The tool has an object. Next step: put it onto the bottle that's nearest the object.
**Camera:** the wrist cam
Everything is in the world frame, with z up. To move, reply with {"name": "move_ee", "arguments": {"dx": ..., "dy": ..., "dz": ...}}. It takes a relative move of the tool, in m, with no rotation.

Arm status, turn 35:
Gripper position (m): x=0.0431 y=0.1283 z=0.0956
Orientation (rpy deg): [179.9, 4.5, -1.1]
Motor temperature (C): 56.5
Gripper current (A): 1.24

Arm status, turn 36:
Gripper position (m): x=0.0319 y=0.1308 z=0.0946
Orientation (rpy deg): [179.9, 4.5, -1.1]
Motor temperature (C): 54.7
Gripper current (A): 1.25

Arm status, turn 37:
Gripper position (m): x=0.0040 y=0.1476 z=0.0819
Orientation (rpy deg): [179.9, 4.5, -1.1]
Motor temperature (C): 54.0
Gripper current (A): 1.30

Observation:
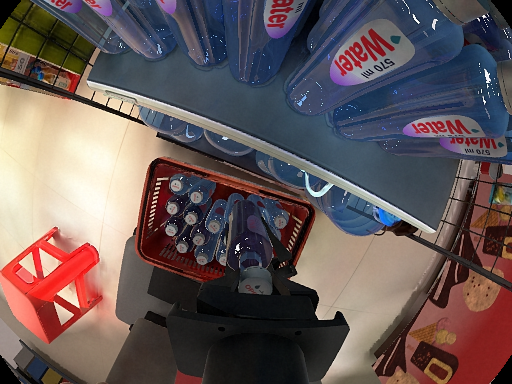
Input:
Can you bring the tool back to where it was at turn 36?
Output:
{"name": "move_ee", "arguments": {"dx": 0.0279, "dy": -0.0168, "dz": 0.0127}}
